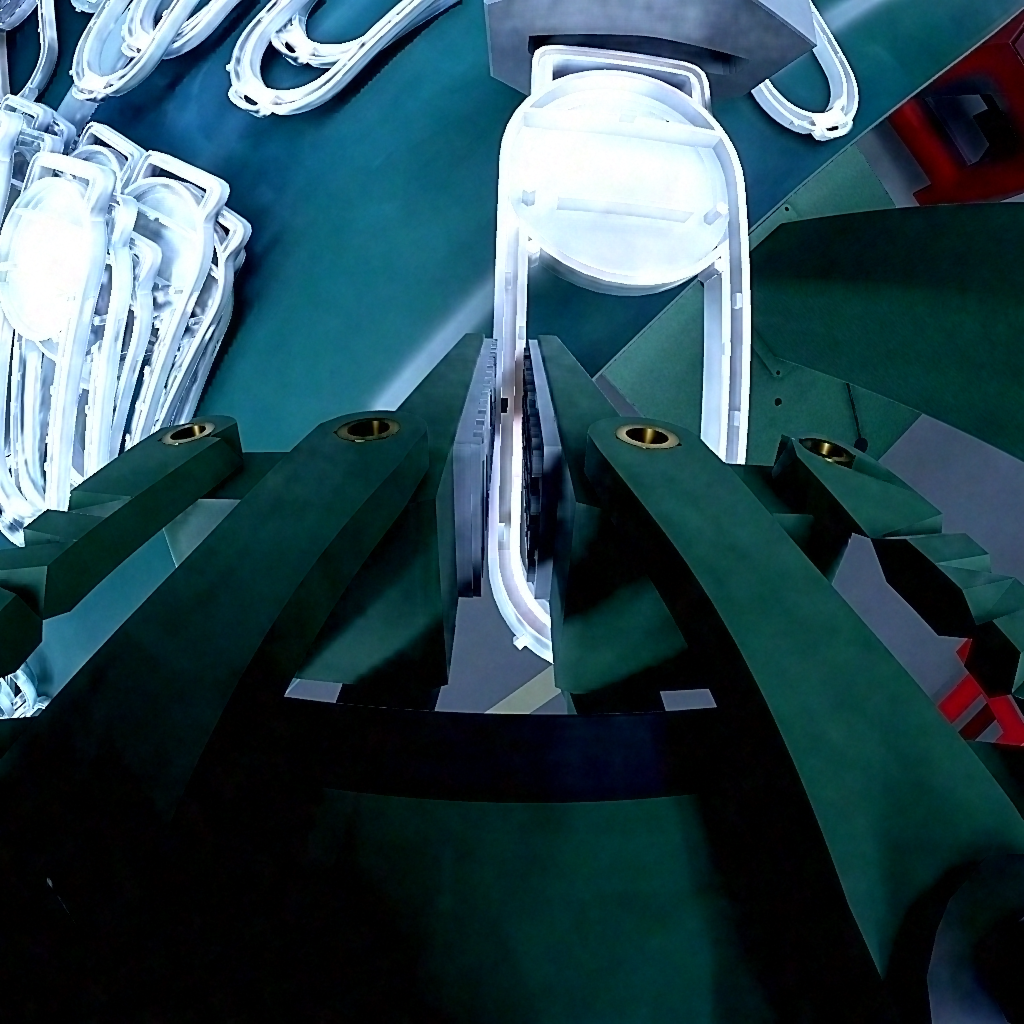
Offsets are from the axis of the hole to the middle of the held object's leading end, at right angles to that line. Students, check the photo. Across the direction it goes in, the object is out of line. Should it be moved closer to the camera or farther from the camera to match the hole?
Farther

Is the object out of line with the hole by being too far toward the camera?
Yes

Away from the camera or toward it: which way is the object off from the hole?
toward

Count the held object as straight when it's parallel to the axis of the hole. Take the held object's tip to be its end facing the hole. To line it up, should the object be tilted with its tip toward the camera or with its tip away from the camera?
Tilt it 14° with its tip toward the camera.

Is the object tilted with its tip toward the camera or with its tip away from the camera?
It's tilted 14° with its tip away from the camera.

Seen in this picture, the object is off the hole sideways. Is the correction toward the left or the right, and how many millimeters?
Toward the right, 6.7 mm
